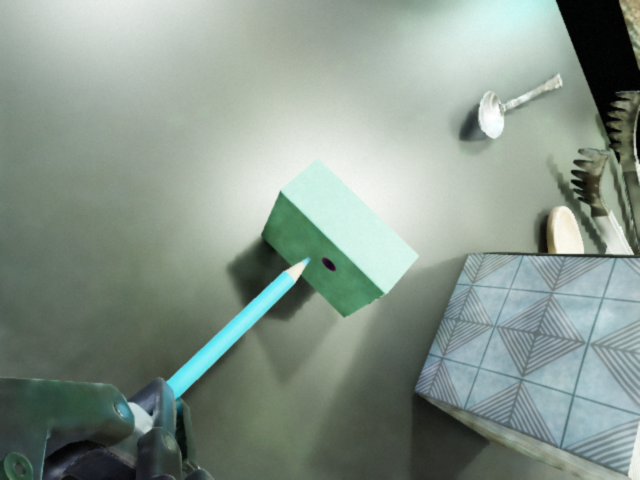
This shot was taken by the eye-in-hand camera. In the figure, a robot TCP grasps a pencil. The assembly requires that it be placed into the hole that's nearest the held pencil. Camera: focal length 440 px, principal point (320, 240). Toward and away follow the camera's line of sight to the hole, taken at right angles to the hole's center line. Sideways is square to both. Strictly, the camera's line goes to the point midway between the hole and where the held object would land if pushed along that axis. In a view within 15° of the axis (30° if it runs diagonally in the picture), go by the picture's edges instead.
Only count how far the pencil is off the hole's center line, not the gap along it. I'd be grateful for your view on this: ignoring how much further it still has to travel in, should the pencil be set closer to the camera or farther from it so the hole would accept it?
farther

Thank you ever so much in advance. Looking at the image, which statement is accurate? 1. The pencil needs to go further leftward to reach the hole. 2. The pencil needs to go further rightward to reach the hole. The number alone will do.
2

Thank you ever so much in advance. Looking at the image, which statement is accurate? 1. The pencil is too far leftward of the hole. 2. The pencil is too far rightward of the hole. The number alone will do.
1

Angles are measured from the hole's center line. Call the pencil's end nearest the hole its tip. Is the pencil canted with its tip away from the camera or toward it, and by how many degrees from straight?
Tip away from the camera, 3.0°

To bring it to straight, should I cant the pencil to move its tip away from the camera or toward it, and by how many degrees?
Tip toward the camera, 3.0°
